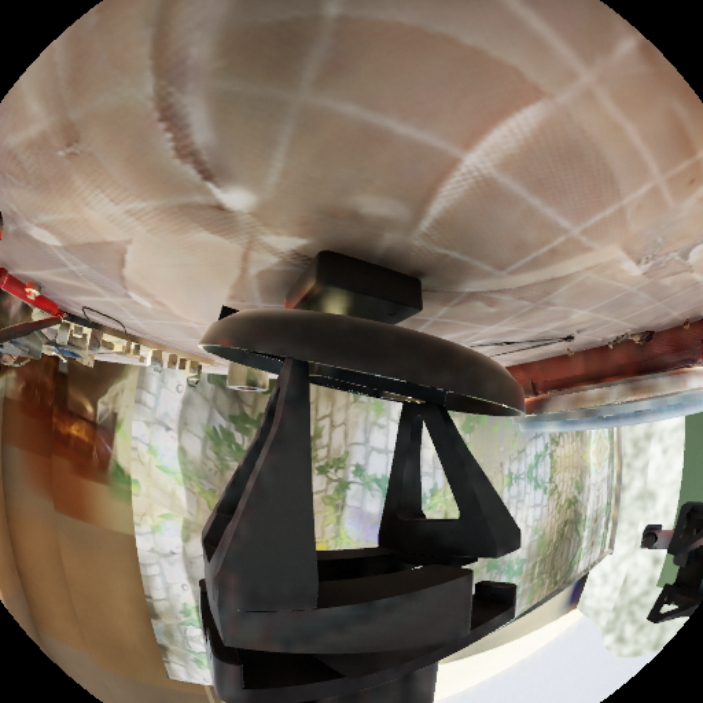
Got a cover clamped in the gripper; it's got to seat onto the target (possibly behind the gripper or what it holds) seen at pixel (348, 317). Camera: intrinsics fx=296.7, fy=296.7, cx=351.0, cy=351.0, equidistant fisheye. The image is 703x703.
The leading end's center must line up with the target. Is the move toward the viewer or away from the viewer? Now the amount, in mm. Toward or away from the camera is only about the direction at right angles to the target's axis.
toward, 2.3 mm

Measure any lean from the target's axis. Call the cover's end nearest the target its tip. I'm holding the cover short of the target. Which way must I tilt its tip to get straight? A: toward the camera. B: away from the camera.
B

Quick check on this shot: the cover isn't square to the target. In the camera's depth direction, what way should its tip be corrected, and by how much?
Away from the camera, 5°

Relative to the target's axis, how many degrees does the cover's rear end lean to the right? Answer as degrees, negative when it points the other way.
-11

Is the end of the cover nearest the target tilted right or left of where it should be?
right

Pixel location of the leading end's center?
(361, 355)

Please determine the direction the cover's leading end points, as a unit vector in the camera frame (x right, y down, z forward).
[0.21, -0.96, 0.17]

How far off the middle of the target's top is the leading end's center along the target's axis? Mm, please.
15.8 mm

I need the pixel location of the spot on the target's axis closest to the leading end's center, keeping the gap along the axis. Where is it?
(348, 354)

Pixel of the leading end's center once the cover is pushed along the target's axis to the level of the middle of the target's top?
(361, 319)

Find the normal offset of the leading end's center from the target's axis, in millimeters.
6.0 mm
